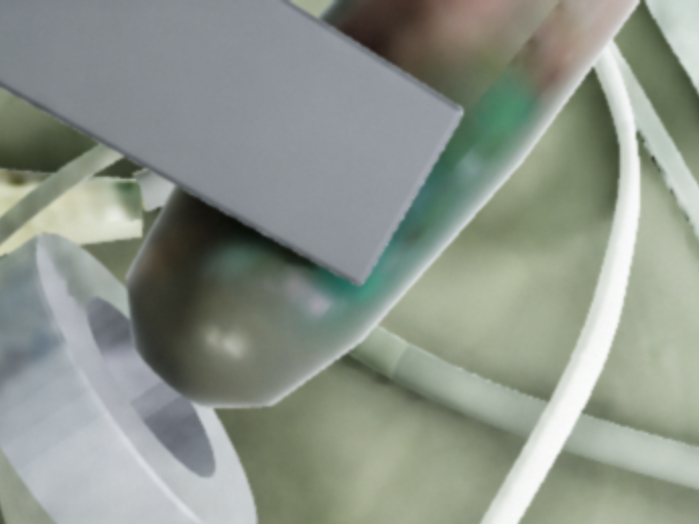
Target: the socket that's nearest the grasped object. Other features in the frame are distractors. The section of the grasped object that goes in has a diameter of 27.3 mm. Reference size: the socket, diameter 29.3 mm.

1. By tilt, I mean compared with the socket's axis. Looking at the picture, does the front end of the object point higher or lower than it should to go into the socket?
lower
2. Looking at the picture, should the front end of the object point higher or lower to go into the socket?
higher
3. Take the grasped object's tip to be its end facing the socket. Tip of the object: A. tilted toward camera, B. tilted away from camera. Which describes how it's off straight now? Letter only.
B
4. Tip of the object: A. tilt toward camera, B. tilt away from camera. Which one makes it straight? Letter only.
A
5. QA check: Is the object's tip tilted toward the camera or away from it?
The tip is tilted 2° away from the camera.
